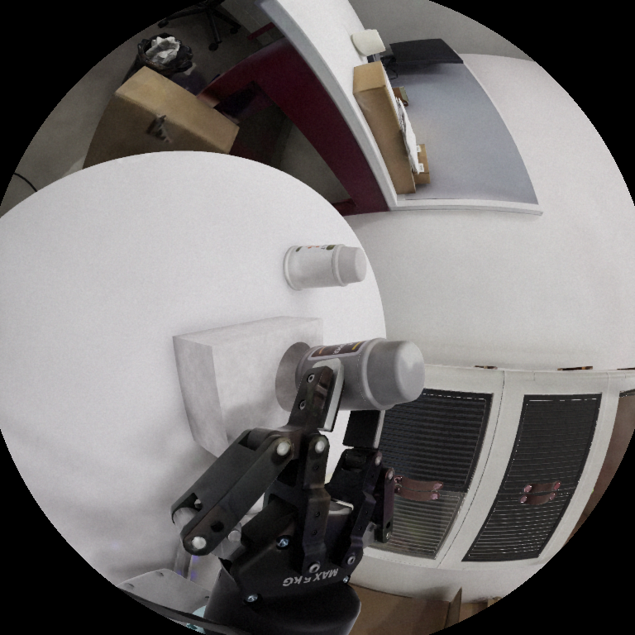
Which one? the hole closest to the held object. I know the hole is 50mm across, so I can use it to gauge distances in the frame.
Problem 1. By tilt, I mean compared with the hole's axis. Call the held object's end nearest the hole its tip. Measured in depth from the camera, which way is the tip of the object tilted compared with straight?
Away from the camera
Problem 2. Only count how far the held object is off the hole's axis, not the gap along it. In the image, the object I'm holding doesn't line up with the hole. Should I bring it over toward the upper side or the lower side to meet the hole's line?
lower
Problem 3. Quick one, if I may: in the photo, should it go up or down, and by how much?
Down, 2.3 mm
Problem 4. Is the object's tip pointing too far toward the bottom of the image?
Yes
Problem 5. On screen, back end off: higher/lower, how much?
Higher, 8°
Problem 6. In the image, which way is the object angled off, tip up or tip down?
Tip down
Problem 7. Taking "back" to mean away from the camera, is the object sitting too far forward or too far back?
too far back
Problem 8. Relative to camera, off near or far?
Far
